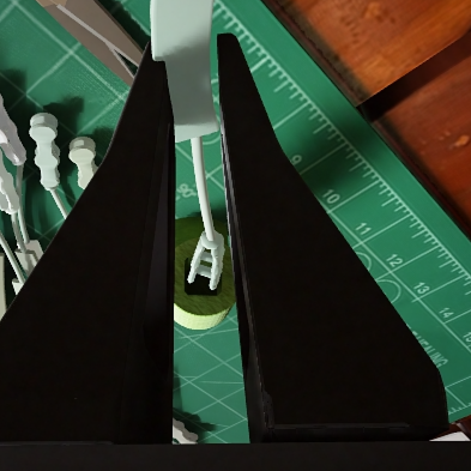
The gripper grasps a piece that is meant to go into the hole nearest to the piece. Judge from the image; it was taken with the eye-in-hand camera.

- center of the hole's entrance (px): (203, 276)
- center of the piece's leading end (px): (204, 276)
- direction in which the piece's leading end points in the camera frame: [-0.03, 0.37, 0.93]
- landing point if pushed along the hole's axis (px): (202, 281)

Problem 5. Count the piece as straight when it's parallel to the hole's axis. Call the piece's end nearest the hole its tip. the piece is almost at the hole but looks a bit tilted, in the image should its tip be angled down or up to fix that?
its tip should be angled up.

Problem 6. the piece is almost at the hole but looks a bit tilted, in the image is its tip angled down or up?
its tip is angled down.

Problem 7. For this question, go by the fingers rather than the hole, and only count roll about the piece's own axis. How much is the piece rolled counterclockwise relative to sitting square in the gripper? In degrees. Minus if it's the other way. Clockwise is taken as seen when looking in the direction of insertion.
-19

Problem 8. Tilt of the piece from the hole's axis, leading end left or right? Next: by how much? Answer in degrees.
left, 3°

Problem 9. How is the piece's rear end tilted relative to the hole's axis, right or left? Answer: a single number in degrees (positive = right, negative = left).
3

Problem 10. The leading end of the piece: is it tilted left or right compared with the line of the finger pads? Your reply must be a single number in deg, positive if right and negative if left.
-8

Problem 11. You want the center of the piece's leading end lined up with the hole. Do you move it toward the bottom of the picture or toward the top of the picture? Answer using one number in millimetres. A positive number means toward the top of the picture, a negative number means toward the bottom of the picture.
2.0

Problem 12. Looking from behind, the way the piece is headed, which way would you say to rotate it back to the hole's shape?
Counterclockwise.
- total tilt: 8°
